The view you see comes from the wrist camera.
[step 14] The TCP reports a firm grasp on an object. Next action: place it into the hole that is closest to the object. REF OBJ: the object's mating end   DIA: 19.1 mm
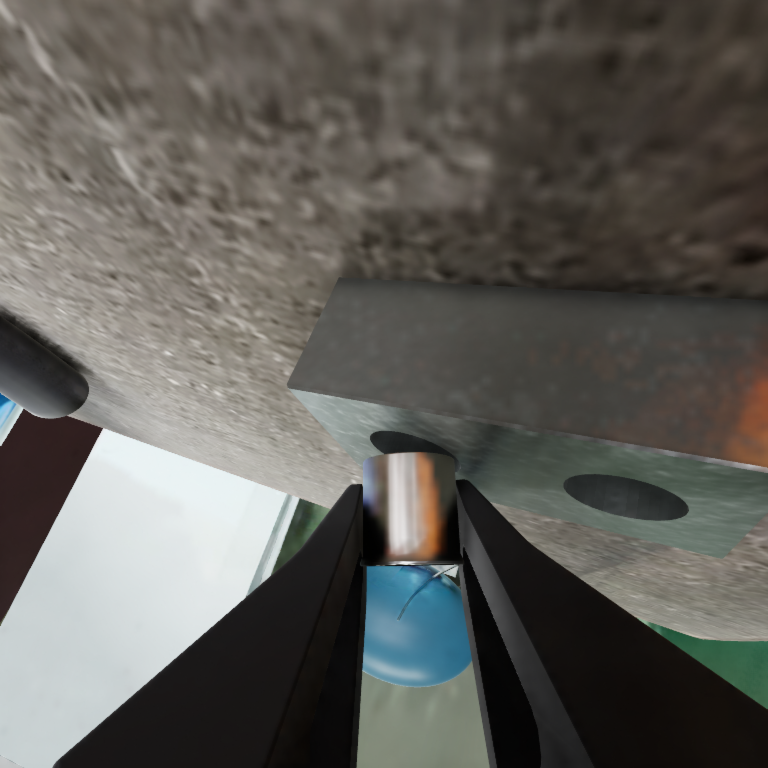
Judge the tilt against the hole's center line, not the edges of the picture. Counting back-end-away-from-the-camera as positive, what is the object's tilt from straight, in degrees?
5 degrees
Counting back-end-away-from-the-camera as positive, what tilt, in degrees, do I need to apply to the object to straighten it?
-5 degrees
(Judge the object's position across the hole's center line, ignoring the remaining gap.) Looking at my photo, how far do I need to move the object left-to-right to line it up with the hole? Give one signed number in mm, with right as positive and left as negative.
+0.6 mm
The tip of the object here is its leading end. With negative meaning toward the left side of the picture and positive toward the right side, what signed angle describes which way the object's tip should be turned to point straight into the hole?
+21°
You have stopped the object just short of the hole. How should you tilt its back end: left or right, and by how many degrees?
Left, 21°
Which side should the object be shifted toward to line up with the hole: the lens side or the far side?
the far side
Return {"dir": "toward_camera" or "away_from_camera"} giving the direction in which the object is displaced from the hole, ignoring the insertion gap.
{"dir": "toward_camera"}
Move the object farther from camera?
Yes
